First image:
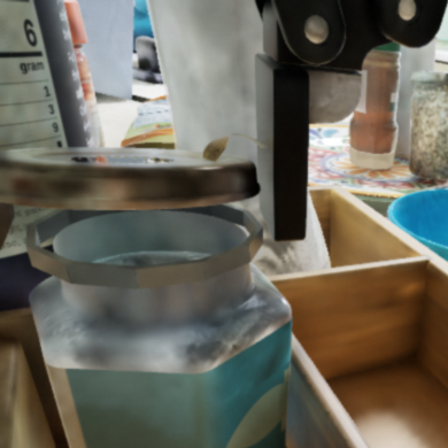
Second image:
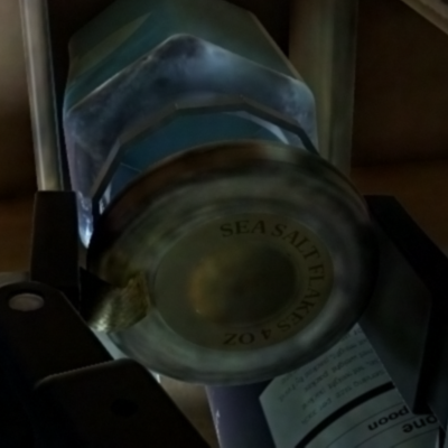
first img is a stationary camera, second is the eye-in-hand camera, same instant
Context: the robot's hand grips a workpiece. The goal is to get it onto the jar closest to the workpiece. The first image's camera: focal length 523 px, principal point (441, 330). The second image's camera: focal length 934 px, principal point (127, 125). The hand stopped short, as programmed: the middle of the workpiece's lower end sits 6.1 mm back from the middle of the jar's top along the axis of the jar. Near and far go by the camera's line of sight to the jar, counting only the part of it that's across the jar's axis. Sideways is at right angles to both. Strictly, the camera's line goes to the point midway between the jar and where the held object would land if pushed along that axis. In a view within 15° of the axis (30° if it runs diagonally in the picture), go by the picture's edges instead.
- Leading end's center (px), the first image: (135, 190)
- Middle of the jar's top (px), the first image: (152, 225)
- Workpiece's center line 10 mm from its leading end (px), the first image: (127, 140)
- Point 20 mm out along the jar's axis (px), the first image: (135, 126)
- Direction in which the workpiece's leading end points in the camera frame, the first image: [-0.06, 0.93, 0.37]
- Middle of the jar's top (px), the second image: (214, 218)
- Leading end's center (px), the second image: (230, 260)
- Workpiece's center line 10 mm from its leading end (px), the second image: (240, 299)
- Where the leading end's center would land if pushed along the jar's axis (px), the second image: (223, 242)
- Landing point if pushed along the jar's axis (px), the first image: (140, 218)

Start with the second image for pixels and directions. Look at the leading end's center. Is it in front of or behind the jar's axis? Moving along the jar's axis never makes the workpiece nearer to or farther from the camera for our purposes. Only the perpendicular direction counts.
Behind

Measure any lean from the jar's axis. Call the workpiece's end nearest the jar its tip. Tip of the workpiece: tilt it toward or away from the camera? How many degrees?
Away, 8°

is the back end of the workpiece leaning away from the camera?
yes

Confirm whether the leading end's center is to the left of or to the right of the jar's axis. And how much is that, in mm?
0.1 mm right

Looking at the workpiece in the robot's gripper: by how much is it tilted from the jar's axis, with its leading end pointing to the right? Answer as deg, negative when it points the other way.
4

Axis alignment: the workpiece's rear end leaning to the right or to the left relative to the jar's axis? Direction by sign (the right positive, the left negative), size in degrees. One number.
-4
